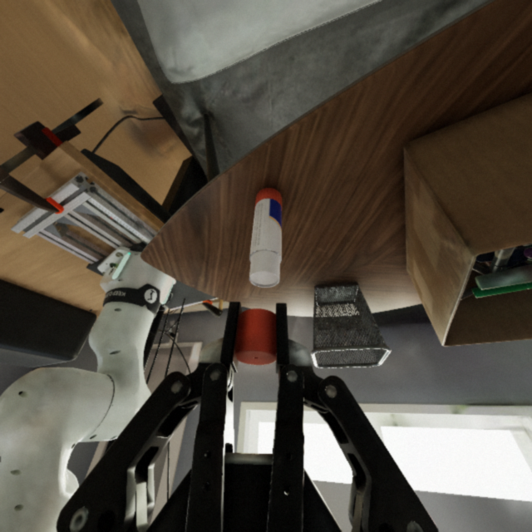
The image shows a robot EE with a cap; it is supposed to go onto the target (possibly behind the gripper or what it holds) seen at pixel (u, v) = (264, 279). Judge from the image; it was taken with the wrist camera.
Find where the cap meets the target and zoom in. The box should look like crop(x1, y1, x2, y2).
crop(190, 230, 330, 370)
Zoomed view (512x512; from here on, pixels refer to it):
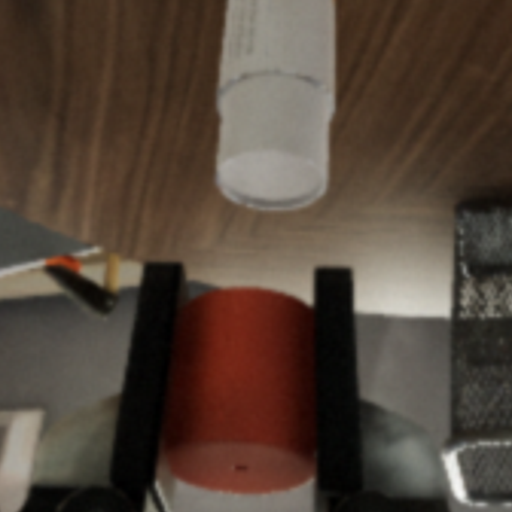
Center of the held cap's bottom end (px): (250, 324)
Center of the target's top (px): (271, 182)
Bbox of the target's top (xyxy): [214, 151, 327, 210]
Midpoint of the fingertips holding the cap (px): (250, 290)
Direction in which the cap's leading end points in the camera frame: [0.04, -0.73, 0.68]
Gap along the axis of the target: 29.9 mm
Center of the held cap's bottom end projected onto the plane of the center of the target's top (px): (259, 186)

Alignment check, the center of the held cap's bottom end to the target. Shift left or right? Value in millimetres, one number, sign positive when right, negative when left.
2.4

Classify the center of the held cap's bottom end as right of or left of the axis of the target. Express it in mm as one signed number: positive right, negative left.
-2.4

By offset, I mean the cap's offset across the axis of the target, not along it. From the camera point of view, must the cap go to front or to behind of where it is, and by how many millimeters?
To front, 1.8 mm

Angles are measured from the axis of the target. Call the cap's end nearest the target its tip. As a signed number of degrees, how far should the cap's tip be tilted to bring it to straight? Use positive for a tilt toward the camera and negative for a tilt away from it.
+7°

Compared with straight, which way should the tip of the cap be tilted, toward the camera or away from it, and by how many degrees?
Toward the camera, 7°
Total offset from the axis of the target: 3.0 mm
